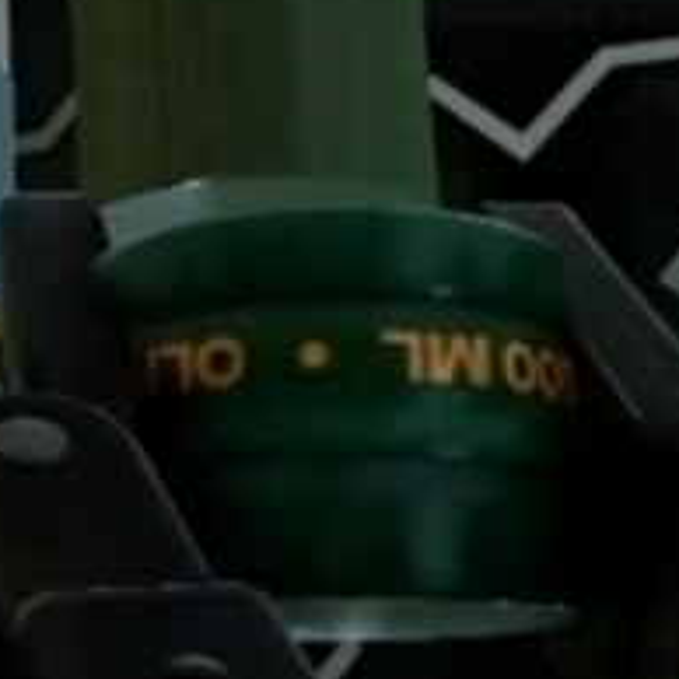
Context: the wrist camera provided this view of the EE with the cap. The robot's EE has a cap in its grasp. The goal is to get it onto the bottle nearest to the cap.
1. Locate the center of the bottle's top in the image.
(258, 224)
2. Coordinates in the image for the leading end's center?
(321, 260)
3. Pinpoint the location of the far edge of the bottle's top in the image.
(263, 263)
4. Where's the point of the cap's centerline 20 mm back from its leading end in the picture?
(336, 570)
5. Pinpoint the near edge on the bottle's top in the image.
(253, 178)
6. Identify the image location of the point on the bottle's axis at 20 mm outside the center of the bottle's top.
(275, 509)
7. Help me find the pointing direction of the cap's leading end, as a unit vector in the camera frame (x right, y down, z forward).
[0.01, -0.95, 0.33]
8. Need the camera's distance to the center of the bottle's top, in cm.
16.7 cm
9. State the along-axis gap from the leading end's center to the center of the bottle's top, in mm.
5.2 mm
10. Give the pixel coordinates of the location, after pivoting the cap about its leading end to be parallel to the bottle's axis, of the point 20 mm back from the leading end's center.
(342, 571)
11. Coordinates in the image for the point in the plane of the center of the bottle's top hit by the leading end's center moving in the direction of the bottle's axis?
(316, 184)
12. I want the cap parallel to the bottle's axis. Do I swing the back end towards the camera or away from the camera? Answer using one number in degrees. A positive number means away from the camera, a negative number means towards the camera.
1
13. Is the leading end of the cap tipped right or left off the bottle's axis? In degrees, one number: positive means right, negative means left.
1
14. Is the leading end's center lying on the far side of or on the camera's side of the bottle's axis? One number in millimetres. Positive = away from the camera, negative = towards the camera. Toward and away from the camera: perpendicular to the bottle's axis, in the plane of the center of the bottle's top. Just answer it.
-10.3
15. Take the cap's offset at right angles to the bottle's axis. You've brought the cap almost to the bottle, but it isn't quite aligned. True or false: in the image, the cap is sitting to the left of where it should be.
False
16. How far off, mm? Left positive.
-4.1 mm
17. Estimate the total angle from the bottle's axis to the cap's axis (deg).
1 degree
